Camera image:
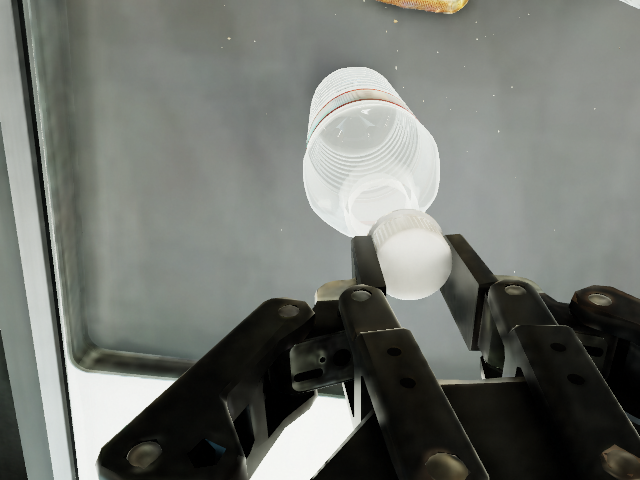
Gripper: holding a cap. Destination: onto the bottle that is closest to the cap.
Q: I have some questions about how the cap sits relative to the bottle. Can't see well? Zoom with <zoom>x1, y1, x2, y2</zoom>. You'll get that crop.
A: <zoom>330, 140, 480, 290</zoom>
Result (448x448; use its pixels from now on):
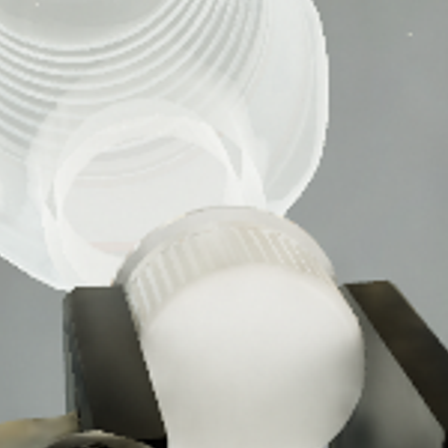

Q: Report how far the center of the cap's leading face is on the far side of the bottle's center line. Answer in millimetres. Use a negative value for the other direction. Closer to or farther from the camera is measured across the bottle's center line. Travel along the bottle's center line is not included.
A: 9.3

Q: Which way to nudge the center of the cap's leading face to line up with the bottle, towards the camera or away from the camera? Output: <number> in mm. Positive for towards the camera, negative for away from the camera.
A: 9.3

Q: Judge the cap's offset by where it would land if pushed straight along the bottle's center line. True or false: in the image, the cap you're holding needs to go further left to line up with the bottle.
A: True

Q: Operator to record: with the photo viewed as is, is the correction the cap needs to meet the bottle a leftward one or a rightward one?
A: Leftward

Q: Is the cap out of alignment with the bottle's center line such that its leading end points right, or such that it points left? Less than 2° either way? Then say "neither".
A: Left

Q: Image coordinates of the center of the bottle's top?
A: [151, 222]

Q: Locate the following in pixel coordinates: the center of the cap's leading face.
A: [219, 314]

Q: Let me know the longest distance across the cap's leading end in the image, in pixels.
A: 240 px

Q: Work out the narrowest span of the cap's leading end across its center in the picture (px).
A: 211 px

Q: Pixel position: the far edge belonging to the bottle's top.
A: [173, 303]

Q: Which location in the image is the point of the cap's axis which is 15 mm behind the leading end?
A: [246, 373]

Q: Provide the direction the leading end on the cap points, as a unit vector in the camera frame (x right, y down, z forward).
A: [-0.04, -0.40, 0.91]

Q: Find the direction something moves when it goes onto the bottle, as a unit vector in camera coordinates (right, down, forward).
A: [0.02, -0.43, 0.90]

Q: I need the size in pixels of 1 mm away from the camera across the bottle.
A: 7.7

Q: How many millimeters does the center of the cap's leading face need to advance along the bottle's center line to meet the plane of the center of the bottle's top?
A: 9.3 mm

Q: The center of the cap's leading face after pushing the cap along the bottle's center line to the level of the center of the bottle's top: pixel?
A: [209, 280]
